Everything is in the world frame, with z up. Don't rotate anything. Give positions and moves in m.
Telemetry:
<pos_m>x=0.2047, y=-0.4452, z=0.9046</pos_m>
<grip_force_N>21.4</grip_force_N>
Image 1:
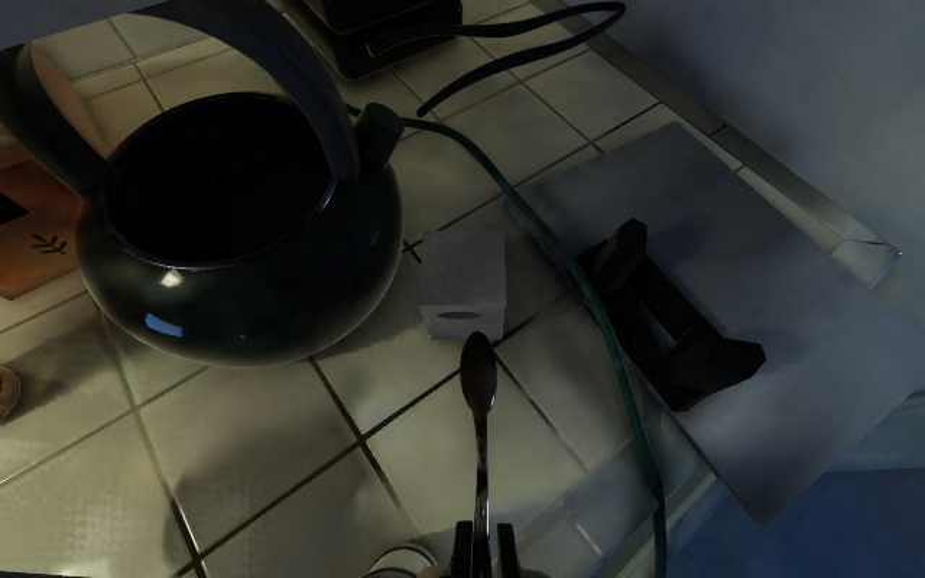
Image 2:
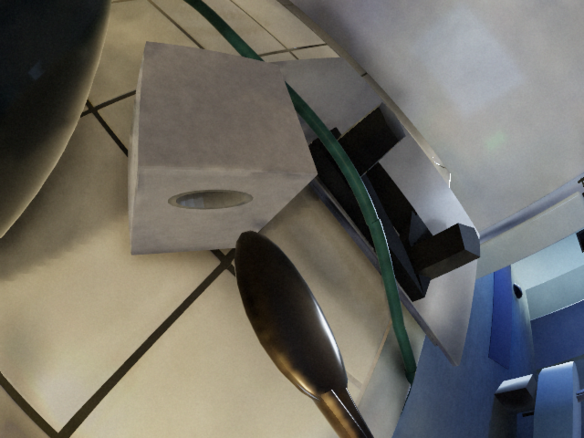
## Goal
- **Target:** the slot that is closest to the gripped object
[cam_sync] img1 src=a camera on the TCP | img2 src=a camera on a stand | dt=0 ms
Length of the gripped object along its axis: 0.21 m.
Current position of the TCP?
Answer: x=0.2047, y=-0.4452, z=0.9046
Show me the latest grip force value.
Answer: 21.4 N
